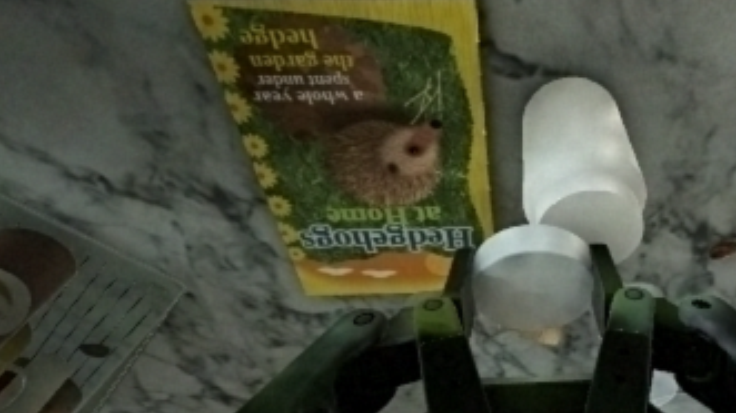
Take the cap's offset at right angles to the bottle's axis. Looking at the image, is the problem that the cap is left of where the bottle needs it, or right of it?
It's left of it.
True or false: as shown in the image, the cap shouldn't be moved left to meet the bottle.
True
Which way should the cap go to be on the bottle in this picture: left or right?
right
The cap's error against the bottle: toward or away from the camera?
Away
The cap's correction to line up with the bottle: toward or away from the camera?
Toward
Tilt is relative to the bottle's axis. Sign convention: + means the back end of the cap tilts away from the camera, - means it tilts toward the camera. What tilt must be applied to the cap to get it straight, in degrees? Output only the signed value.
-4.0
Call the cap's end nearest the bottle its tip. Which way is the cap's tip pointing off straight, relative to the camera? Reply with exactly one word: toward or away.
toward
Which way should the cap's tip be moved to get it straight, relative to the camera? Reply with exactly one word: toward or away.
away
